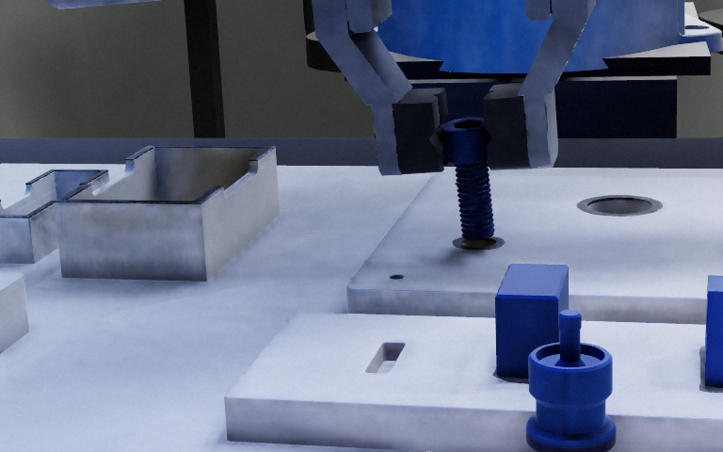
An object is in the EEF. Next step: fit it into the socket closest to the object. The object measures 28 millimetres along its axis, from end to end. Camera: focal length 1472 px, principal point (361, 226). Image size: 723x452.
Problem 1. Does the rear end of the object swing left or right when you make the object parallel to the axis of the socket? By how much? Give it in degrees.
right, 4°

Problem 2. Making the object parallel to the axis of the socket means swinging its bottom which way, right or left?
left

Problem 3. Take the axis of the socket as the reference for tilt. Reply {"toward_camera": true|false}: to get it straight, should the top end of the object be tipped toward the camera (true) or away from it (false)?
{"toward_camera": false}

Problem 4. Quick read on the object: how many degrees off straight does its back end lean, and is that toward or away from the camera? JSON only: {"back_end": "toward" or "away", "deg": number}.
{"back_end": "toward", "deg": 4}

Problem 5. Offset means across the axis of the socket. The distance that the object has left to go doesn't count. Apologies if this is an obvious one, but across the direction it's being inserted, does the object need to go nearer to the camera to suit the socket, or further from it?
further

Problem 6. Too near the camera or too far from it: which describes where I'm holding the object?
Too near the camera.
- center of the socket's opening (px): (478, 242)
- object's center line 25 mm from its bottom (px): (468, 136)
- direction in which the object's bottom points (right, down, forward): [0.12, 0.94, 0.33]
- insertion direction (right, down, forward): [0.05, 0.96, 0.26]
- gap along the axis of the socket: 3.0 mm
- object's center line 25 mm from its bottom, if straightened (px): (476, 133)
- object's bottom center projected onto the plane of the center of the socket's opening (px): (478, 247)
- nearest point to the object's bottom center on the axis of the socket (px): (478, 230)
